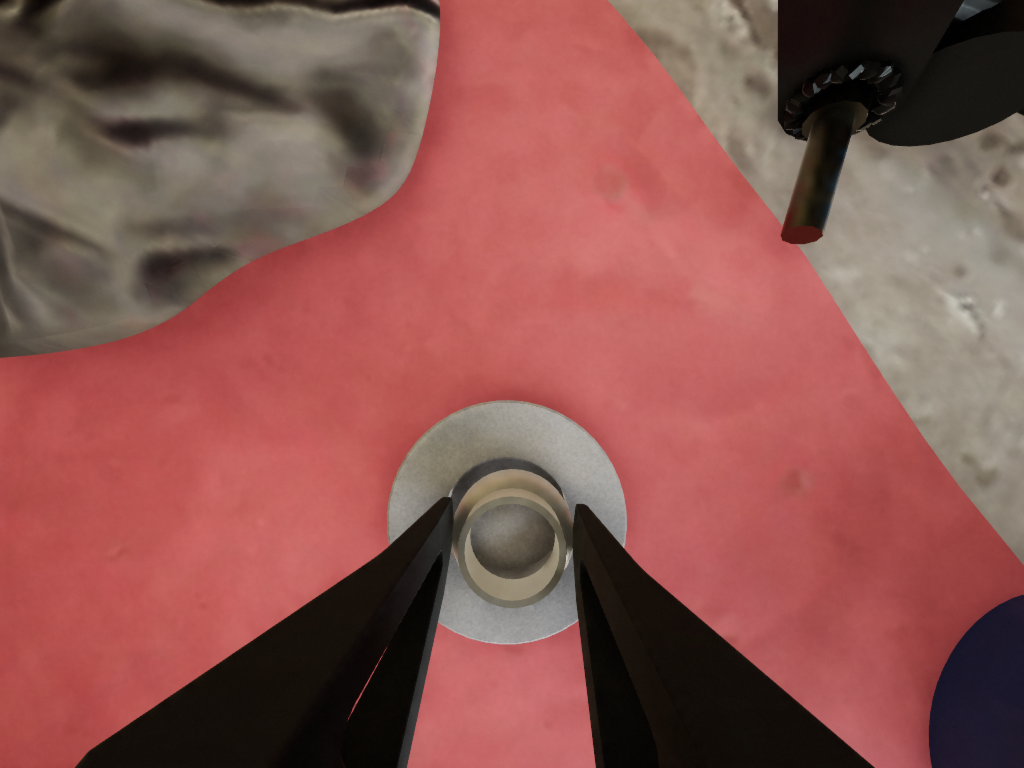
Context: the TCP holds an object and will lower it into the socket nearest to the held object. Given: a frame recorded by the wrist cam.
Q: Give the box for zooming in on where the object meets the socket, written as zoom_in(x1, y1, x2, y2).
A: zoom_in(360, 390, 650, 680)
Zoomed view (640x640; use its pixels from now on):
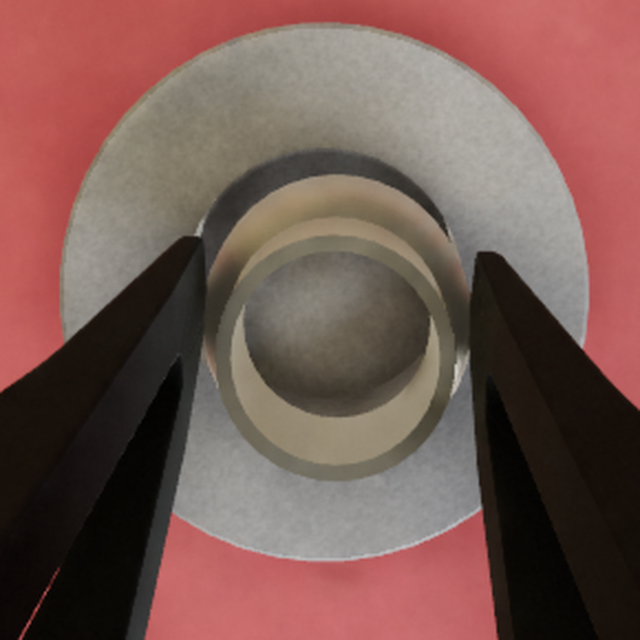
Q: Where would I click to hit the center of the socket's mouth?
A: [323, 289]
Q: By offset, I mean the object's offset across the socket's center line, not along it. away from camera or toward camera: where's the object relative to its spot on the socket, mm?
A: away from camera, 0.6 mm
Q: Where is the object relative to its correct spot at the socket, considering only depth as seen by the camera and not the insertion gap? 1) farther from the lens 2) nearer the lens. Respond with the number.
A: 1
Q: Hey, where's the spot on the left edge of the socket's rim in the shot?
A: [183, 282]
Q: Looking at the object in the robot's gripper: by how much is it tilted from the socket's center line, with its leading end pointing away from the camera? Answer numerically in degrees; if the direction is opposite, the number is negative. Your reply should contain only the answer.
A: 0.1
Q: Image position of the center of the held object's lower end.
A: [337, 304]
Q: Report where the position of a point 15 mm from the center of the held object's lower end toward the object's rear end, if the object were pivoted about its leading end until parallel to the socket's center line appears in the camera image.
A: [336, 347]
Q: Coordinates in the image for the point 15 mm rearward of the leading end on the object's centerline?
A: [335, 347]
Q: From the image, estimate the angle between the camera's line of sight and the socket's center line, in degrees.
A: 18.6°
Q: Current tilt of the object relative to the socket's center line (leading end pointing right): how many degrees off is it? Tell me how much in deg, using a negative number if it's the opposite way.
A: 0.6
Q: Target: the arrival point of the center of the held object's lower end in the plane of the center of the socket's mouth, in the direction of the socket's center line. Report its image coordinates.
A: [337, 293]
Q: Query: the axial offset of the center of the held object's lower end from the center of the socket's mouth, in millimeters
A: 4.7 mm
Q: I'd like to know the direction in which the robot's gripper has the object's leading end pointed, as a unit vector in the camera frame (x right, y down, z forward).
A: [0.02, 0.05, 1.00]
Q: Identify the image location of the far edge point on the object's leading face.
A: [331, 437]
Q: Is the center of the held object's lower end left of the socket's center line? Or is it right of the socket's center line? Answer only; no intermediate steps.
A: Right
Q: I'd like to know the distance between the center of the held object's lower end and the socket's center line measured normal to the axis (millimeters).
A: 2.3 mm
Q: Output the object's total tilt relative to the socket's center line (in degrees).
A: 0.6°
